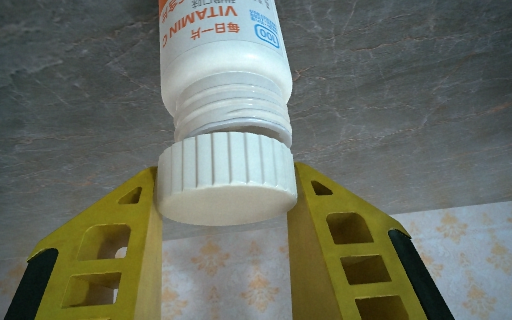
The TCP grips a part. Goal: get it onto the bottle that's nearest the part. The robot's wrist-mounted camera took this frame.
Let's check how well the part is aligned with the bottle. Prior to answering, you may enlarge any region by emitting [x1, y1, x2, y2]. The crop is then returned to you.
[110, 40, 330, 260]
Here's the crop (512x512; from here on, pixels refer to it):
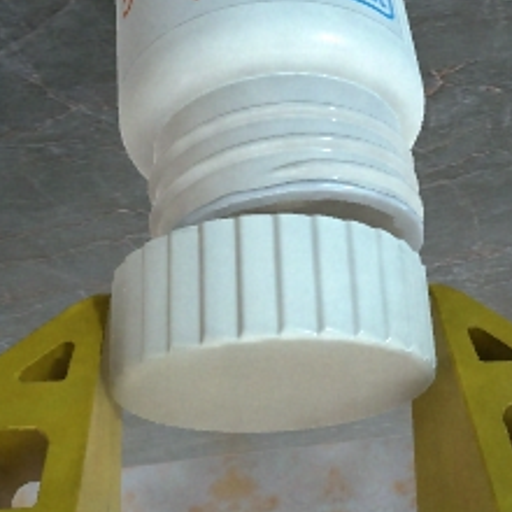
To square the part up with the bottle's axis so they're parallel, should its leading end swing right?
no
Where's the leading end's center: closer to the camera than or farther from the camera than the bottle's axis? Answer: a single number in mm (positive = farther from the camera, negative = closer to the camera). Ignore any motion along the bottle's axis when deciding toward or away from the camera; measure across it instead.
2.9
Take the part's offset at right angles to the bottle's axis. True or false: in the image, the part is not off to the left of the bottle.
False
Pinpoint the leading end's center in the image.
(271, 288)
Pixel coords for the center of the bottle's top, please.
(292, 259)
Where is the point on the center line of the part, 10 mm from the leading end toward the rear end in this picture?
(274, 358)
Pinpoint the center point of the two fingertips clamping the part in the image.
(271, 301)
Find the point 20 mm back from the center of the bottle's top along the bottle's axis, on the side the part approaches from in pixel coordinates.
(310, 403)
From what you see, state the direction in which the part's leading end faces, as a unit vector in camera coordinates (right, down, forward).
[-0.08, -0.91, 0.41]
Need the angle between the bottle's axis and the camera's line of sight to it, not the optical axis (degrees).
64°
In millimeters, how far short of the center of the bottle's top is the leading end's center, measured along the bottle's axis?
2.5 mm
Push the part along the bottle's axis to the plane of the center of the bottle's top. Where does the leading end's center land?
(269, 271)
